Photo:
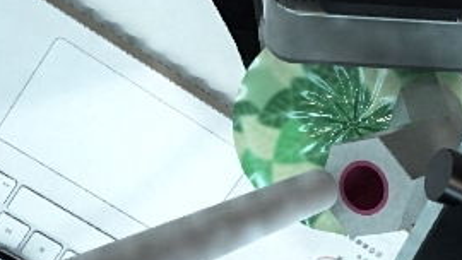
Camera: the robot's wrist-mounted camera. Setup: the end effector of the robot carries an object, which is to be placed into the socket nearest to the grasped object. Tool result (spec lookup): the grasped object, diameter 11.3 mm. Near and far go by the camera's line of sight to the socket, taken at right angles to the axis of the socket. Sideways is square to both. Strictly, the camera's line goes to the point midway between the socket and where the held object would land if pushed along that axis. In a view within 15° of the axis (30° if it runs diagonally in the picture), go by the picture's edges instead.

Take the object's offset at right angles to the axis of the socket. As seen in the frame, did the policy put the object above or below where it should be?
Above
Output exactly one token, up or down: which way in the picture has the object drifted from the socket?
up
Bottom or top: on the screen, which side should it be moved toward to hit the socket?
bottom
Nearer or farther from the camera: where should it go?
nearer
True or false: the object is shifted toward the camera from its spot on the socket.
False
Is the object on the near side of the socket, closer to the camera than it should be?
No
